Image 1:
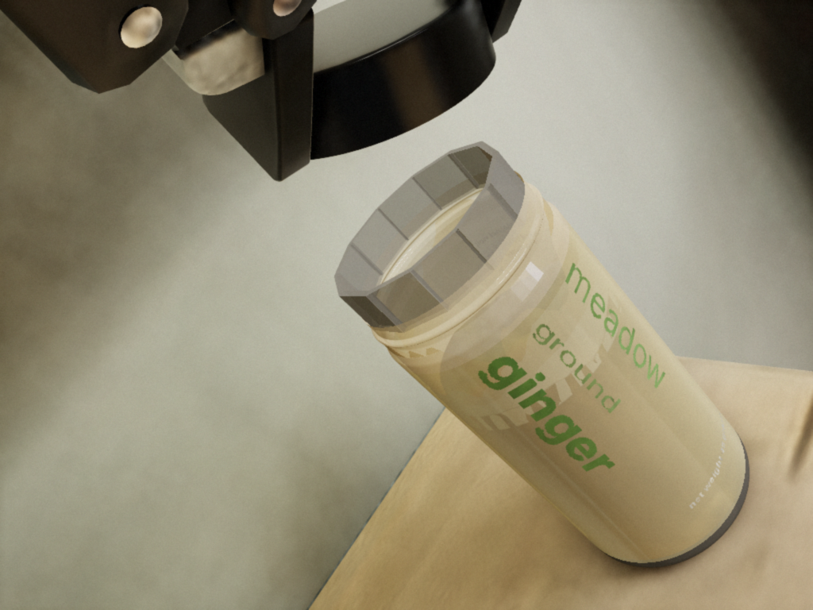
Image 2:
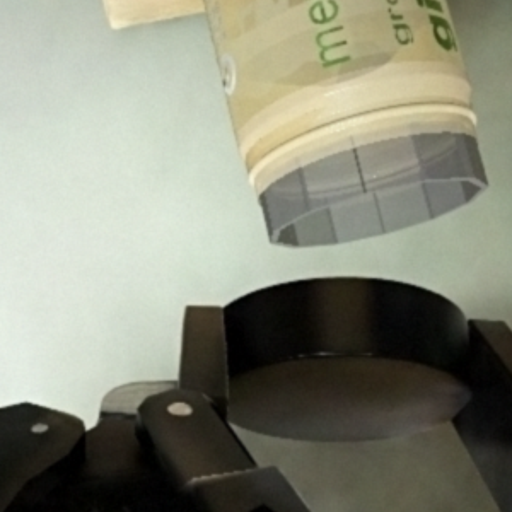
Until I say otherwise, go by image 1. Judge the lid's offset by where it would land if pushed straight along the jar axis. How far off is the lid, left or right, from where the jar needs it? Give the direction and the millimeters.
11 mm right
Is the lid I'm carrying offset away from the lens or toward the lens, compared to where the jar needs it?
It's offset away from the lens.
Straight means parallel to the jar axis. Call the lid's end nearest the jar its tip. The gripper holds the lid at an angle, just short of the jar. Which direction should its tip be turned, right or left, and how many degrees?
Right, 19 degrees
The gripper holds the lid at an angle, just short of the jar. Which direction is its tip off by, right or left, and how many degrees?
Left, 19 degrees
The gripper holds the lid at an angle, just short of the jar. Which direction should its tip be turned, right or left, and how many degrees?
Right, 19 degrees
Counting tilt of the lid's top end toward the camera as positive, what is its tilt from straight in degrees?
9°
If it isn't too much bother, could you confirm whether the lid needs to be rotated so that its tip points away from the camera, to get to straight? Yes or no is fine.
No
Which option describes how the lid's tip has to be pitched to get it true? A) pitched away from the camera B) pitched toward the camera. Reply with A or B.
B
